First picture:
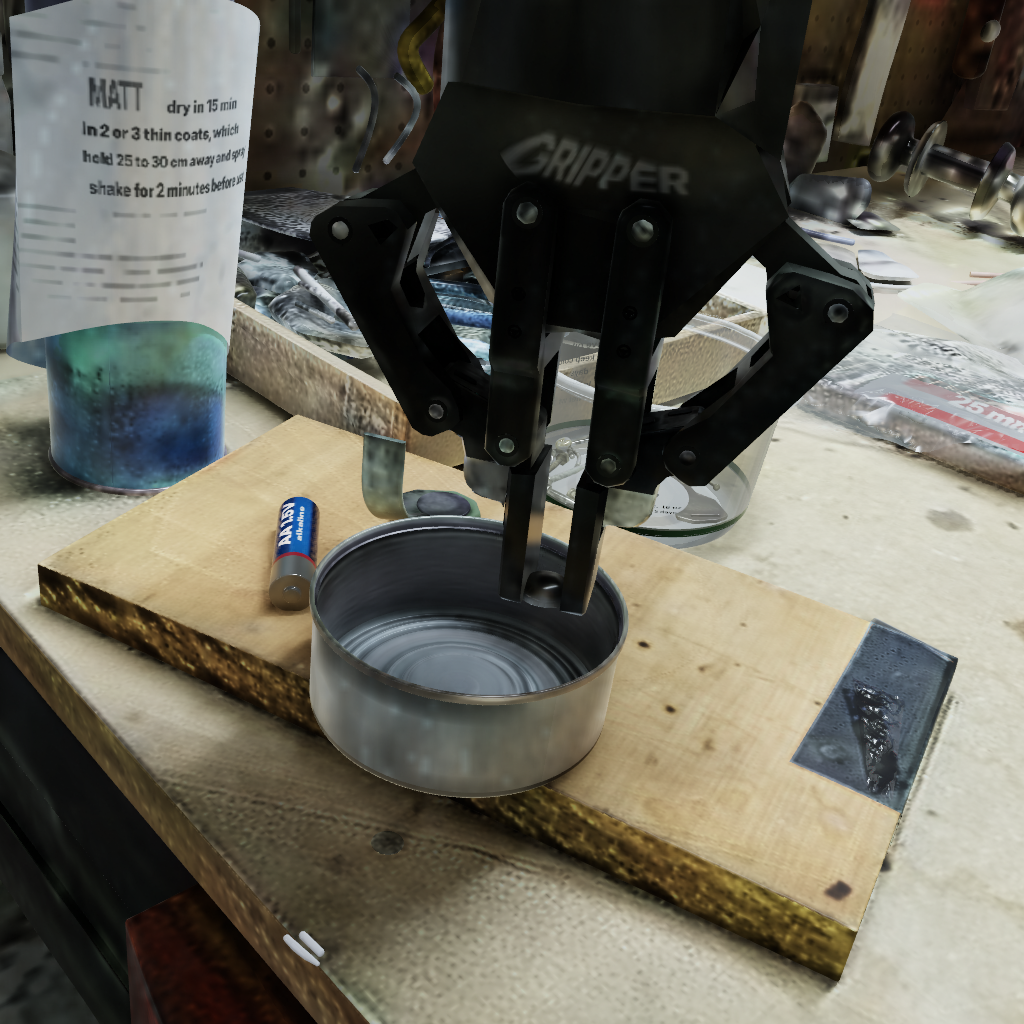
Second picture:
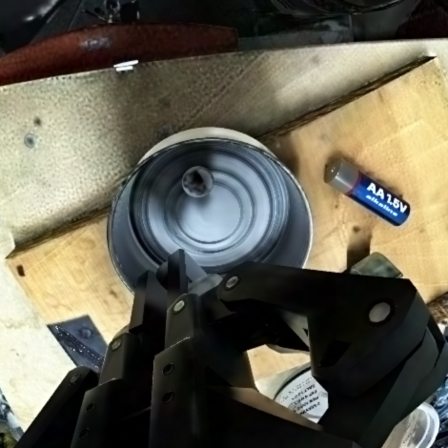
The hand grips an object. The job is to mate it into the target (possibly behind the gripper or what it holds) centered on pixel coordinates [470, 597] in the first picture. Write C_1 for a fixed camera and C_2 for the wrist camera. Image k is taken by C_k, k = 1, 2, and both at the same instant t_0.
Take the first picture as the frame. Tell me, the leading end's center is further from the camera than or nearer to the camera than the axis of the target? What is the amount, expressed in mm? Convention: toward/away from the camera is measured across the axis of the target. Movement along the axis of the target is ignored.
Nearer, 2.5 mm

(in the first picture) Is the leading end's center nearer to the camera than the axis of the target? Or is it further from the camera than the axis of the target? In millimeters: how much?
Nearer, 2.5 mm
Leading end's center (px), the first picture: (544, 594)
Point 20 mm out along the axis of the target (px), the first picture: (479, 533)
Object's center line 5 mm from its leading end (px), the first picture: (547, 578)
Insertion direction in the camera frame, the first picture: [-0.13, 0.87, 0.48]
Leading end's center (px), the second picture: (173, 275)
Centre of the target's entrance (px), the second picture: (210, 241)
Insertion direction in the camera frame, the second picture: [0.06, -0.19, 0.98]
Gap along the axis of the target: 6.0 mm
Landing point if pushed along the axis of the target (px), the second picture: (174, 267)
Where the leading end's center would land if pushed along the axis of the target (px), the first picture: (541, 613)
